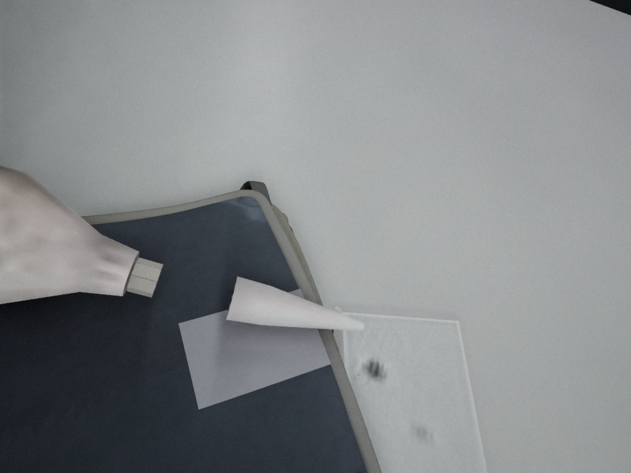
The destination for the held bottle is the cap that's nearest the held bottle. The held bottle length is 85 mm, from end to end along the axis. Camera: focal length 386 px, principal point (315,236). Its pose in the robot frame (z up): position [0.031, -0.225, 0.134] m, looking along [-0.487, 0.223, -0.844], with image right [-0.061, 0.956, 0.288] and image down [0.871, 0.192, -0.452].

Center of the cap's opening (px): (231,297)
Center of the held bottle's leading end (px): (157,280)
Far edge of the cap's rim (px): (231,297)
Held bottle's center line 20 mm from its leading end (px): (95,264)
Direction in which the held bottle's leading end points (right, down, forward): [0.90, 0.31, 0.31]
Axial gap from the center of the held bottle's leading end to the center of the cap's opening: 26.1 mm
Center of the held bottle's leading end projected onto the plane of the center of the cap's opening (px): (231,297)
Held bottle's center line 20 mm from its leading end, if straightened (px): (96,267)

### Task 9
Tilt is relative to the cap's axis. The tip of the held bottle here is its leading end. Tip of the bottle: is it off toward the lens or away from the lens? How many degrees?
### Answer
Away from the lens, 7.8°

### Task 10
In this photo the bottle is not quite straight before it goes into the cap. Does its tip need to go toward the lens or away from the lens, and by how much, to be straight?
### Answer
Toward the lens, 7.8°

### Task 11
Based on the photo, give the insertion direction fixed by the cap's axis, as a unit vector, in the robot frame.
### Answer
[0.07, 1.00, 0.00]

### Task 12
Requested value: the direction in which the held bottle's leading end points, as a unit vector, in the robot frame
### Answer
[0.06, 0.99, -0.15]

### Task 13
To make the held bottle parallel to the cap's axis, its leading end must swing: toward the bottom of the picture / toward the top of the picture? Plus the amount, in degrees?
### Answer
2.7 deg up

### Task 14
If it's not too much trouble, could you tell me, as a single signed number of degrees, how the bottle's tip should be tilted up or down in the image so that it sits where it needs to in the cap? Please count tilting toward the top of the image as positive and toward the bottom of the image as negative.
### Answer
+2.7°
